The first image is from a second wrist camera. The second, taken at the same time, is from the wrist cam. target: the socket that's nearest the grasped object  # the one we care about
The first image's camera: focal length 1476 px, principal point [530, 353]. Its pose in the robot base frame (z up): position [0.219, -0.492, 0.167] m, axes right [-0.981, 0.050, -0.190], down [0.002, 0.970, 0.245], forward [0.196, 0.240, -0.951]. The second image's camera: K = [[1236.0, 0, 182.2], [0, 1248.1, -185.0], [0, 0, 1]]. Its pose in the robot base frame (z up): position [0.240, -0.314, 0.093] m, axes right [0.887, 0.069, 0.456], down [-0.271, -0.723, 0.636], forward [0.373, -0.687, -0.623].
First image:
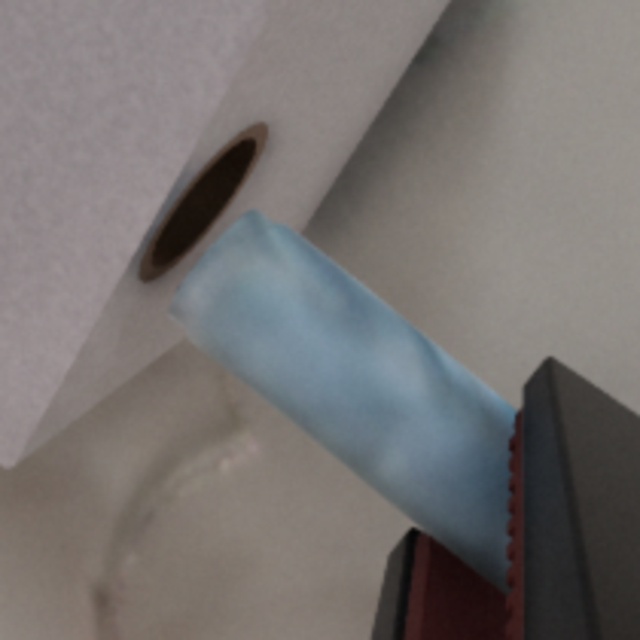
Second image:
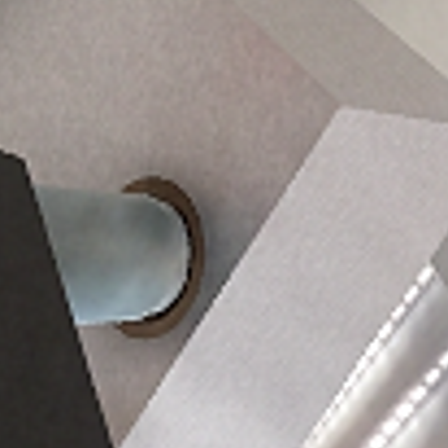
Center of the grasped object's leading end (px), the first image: [208, 258]
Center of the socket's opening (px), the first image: [204, 203]
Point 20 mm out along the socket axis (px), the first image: [356, 323]
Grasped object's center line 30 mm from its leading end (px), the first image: [437, 442]
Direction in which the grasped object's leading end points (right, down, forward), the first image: [-0.78, -0.63, -0.01]
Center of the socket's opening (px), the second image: [146, 256]
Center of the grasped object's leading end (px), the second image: [150, 256]
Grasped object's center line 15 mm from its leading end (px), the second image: [70, 254]
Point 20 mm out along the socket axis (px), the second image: [40, 256]
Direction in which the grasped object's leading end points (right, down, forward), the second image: [0.63, 0.27, 0.73]
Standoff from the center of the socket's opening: 4 mm
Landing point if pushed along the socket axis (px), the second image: [170, 256]
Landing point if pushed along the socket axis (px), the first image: [176, 233]
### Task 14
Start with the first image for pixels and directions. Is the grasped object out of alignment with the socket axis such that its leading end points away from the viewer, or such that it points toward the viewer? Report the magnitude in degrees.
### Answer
0 degrees
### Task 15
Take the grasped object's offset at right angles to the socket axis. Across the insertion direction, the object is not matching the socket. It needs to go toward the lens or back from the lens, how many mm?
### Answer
Back from the lens, 1 mm.
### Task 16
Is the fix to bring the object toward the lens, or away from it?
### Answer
Away from the lens, 1 mm.
